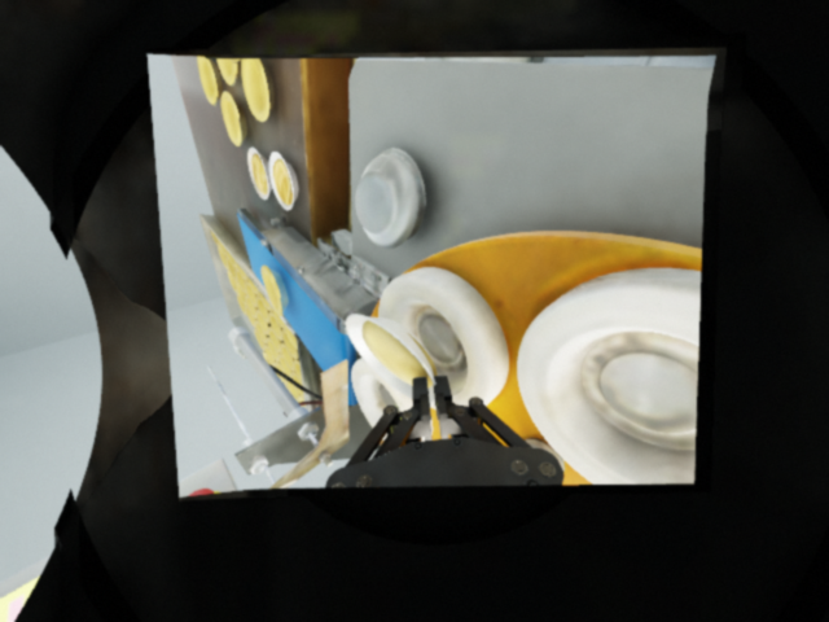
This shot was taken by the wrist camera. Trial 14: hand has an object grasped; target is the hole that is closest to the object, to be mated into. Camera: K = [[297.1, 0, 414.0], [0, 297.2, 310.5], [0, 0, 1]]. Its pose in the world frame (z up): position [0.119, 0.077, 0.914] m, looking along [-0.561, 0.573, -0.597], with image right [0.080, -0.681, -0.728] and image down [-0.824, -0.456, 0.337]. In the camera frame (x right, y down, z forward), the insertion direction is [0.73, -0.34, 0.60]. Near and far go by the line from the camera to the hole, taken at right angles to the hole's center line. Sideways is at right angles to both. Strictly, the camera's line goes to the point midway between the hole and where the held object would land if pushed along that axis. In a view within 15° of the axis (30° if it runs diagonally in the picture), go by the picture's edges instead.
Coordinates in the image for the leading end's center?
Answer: (403, 345)
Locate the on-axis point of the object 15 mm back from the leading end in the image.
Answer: (388, 361)
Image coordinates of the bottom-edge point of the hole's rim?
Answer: (451, 396)
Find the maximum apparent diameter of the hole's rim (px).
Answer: 106 px
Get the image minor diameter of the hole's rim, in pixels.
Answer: 61 px
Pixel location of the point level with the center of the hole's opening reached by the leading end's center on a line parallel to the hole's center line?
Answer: (418, 337)
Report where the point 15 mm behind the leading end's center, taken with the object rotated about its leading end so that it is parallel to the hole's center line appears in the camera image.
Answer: (385, 355)
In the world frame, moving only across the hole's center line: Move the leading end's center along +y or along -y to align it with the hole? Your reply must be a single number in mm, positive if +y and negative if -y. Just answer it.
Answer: -7.9
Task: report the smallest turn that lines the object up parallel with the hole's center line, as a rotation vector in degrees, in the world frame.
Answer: [-8, 17, 0]
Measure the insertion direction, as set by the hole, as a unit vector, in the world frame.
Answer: [0.00, 0.00, -1.00]
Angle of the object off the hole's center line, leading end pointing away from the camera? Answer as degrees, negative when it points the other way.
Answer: -8
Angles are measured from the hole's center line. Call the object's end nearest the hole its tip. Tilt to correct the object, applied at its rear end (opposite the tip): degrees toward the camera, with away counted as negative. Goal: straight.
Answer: 8°
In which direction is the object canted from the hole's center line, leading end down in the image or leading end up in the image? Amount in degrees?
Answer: up, 17 degrees
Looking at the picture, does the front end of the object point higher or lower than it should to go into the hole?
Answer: higher
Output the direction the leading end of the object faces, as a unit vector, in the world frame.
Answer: [0.29, 0.14, -0.95]
